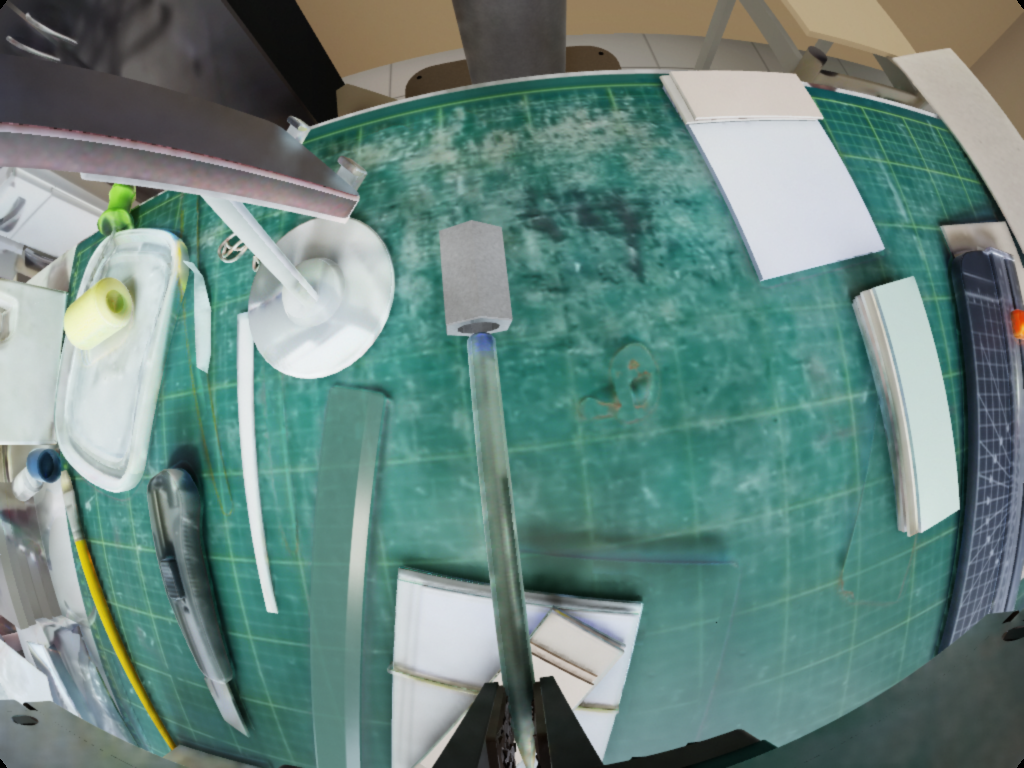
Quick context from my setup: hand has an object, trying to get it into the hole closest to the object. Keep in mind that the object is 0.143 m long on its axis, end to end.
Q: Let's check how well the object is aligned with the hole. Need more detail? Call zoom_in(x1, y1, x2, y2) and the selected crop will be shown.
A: zoom_in(390, 290, 530, 430)
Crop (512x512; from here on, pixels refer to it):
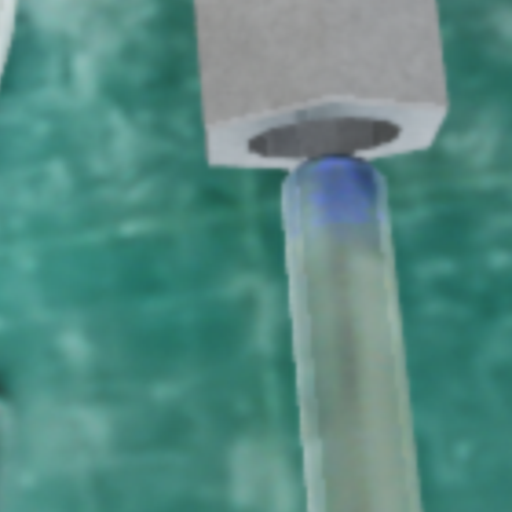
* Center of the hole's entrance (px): (323, 139)
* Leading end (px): (332, 172)
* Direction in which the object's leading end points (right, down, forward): [-0.11, -0.93, 0.35]
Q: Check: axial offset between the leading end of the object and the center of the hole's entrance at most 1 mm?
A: No
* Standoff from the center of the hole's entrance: 6 mm
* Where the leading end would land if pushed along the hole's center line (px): (325, 111)
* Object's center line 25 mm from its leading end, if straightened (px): (361, 448)
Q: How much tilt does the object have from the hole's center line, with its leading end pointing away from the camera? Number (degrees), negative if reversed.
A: +14
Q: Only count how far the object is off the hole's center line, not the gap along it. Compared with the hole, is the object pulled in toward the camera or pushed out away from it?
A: Pulled in
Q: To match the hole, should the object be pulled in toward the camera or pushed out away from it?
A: Pushed out
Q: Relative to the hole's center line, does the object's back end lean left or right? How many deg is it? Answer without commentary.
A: 0°
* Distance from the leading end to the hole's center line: 10 mm
